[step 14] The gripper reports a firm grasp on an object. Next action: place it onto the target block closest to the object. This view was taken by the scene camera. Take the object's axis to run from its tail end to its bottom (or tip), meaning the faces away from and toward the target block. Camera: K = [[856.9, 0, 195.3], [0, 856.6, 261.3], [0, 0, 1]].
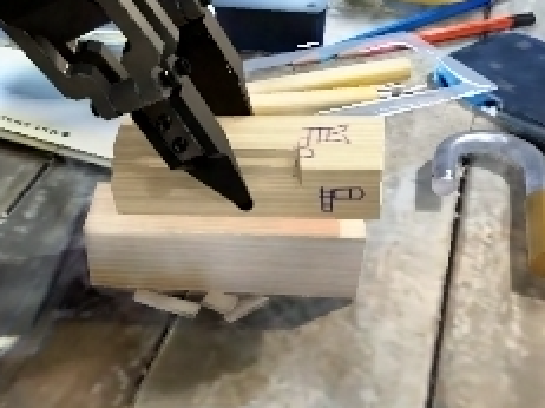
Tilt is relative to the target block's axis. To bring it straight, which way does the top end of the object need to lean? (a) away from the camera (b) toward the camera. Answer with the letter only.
a

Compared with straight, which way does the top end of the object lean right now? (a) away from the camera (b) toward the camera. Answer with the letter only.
b

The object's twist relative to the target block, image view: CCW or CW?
CW

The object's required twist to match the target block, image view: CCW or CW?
CCW

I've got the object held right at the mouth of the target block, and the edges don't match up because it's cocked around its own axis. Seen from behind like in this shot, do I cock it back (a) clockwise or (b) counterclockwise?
b

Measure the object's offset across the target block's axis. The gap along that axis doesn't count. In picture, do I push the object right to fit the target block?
No

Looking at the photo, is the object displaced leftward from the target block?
No

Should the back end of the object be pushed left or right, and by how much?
Right, 8°
